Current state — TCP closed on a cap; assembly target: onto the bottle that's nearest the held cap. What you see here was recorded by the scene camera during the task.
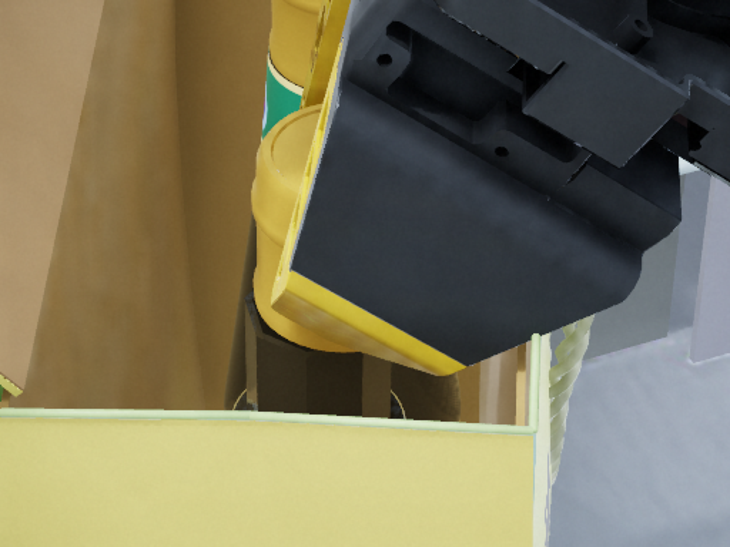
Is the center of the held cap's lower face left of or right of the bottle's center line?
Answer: Right
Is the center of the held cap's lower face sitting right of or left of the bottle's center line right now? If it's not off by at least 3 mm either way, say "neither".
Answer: Right
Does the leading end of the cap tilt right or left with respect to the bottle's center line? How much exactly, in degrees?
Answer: Left, 1°
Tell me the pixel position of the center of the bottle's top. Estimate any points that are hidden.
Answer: (319, 306)
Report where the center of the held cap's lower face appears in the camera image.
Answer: (343, 292)
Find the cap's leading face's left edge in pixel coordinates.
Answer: (253, 292)
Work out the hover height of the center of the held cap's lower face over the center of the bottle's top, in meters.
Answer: 0.0023 m
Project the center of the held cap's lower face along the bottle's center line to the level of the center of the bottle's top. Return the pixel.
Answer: (343, 301)
